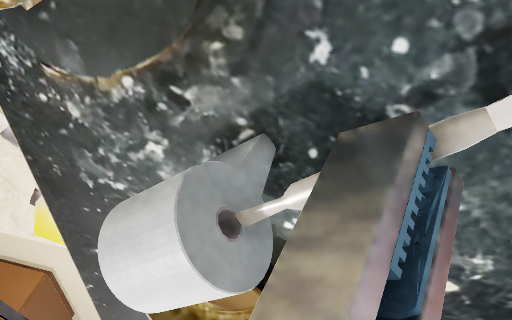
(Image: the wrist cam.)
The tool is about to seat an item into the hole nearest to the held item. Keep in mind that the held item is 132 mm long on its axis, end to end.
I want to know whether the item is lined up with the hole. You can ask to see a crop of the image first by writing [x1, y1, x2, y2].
[200, 150, 320, 270]
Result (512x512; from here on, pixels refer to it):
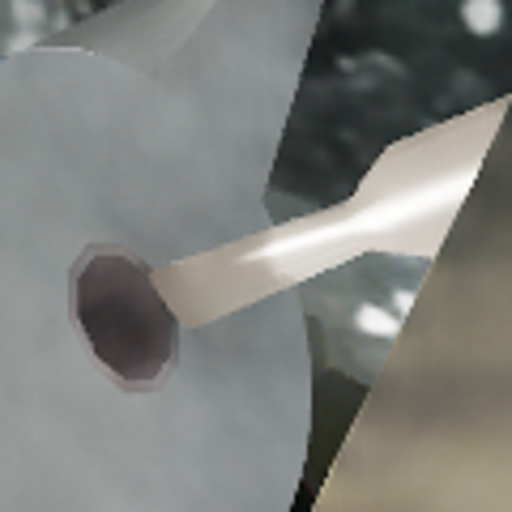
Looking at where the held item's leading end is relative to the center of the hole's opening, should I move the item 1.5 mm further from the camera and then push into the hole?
No. That move goes the wrong way. Swing the item's back end 6 deg nearer to the camera, pivoting on its leading end. Move the item 1.5 mm nearer to the camera. Then guide it straight in.
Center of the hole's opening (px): (124, 317)
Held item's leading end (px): (169, 301)
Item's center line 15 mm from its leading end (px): (325, 238)
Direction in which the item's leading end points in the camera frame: [-0.78, 0.37, 0.51]
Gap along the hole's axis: 3.5 mm
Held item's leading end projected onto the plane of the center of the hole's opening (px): (137, 313)
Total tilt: 6 deg
